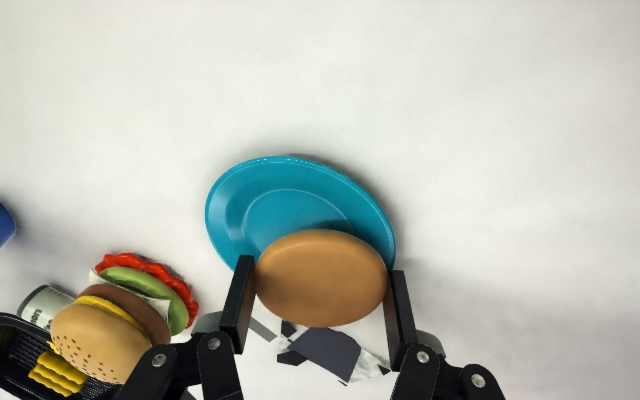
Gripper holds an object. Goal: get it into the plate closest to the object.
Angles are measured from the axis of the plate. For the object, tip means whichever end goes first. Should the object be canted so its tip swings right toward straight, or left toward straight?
Right
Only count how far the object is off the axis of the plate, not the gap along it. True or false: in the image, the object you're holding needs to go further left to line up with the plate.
True
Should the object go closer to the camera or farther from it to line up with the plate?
Closer
